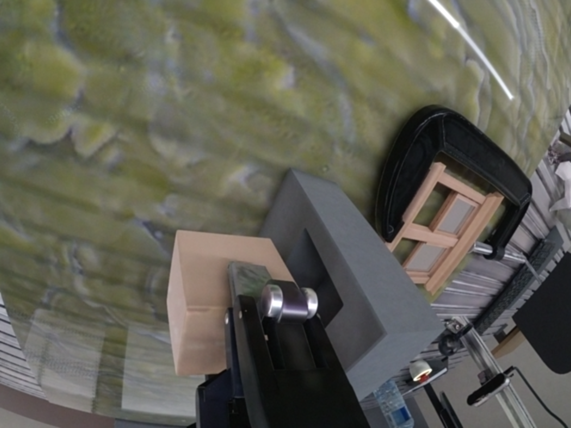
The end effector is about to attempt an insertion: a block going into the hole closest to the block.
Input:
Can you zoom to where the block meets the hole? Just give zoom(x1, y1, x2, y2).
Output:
zoom(130, 130, 400, 400)
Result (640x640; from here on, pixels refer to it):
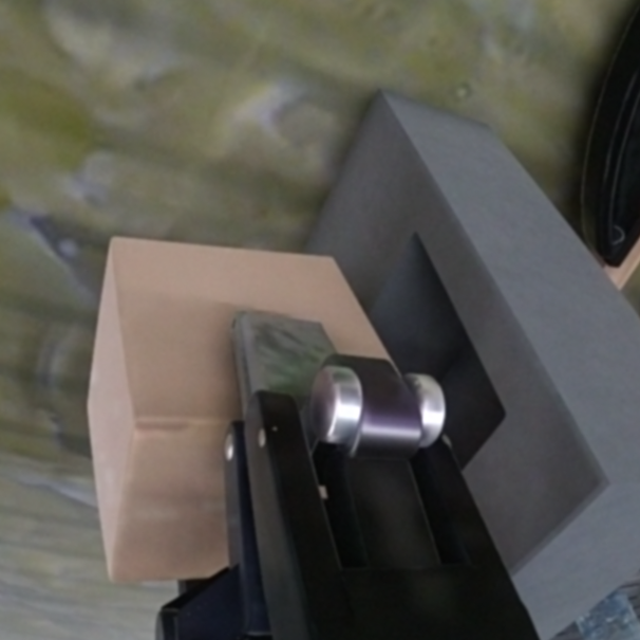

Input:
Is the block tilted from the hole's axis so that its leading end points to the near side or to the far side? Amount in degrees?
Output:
2° to the far side

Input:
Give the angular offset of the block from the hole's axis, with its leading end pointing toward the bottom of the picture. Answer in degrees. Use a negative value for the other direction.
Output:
-7

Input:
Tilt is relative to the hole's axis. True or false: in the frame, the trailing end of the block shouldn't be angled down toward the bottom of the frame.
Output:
True

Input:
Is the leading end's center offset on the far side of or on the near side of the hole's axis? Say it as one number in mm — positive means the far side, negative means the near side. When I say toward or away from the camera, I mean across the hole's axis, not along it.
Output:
19.5

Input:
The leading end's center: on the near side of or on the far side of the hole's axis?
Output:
Far side

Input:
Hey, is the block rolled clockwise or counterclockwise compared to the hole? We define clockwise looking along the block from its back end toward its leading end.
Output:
Counterclockwise
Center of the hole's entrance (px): (396,401)
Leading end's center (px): (335,411)
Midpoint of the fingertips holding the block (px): (233,415)
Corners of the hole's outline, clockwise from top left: (415,229), (507,415), (374,570), (325,391)
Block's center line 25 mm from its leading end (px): (246,413)
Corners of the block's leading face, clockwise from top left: (333,255), (425,414), (338,564), (276,408)
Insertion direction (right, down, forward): [0.89, 0.22, 0.41]
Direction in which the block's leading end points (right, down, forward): [0.87, 0.11, 0.48]
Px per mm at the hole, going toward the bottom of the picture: 4.0
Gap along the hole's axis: 7.2 mm
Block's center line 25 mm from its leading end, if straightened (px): (245,401)
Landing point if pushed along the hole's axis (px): (359,414)
